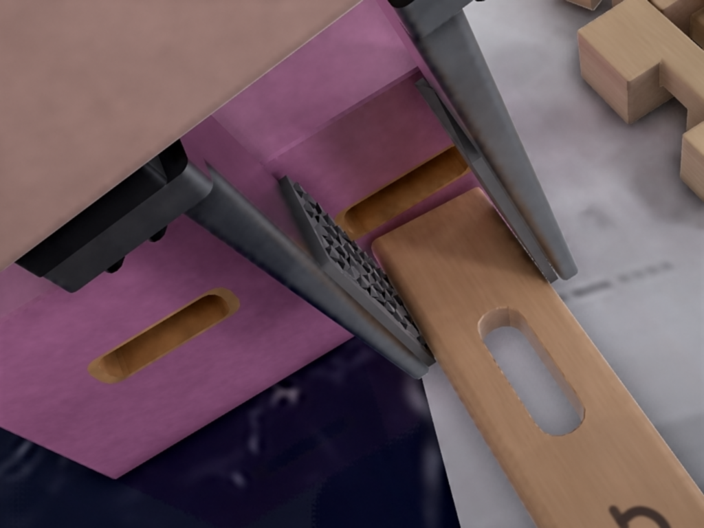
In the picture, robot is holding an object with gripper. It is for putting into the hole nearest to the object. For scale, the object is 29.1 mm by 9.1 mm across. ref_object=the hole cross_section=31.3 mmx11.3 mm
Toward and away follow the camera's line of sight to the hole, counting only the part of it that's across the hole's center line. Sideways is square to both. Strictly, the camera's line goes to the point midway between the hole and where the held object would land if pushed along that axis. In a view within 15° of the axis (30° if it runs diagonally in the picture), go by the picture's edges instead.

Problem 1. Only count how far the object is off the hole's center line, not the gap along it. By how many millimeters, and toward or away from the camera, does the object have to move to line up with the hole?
13 mm toward the camera.
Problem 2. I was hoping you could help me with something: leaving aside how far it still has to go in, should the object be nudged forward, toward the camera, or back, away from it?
forward
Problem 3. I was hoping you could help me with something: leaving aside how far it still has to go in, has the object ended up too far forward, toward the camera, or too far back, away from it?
back
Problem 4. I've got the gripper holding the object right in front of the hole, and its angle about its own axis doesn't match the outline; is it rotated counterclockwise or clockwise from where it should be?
It's rotated 6° clockwise from where it should be.
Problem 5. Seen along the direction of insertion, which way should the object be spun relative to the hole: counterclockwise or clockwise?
It should be spun counterclockwise.
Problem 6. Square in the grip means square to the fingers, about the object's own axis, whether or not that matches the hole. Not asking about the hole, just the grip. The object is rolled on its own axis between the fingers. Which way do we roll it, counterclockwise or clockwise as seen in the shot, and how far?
Counterclockwise, 14°
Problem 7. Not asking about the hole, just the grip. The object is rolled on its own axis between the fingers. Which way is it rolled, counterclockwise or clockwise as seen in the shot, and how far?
Clockwise, 14°
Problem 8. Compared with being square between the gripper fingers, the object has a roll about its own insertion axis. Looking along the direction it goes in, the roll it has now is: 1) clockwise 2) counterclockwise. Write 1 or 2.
1
